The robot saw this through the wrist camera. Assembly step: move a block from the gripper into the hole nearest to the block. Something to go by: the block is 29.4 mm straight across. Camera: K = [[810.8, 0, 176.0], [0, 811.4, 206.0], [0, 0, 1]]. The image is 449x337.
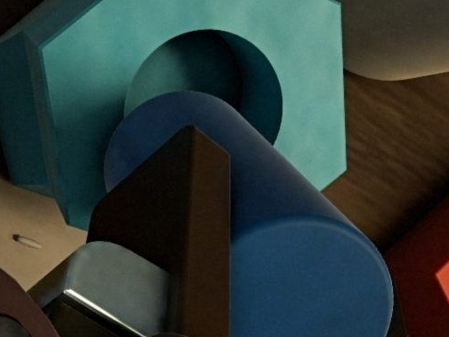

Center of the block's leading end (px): (180, 165)
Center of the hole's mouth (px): (205, 114)
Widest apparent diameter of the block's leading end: 155 px
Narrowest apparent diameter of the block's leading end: 141 px
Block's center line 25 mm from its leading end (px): (214, 216)
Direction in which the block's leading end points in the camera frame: [-0.22, -0.38, 0.90]
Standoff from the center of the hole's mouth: 3 mm
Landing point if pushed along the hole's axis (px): (175, 160)
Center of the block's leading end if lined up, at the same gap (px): (210, 117)
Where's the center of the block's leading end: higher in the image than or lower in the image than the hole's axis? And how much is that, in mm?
9 mm lower
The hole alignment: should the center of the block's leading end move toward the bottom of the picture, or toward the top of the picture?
Up
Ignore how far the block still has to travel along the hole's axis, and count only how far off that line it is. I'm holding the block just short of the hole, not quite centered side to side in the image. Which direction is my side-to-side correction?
Rightward.
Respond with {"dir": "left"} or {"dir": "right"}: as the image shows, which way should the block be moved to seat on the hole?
{"dir": "right"}
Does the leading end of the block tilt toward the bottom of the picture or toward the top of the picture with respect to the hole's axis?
Up
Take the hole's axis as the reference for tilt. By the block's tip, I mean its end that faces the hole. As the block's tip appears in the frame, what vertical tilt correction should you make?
Tip tilted down
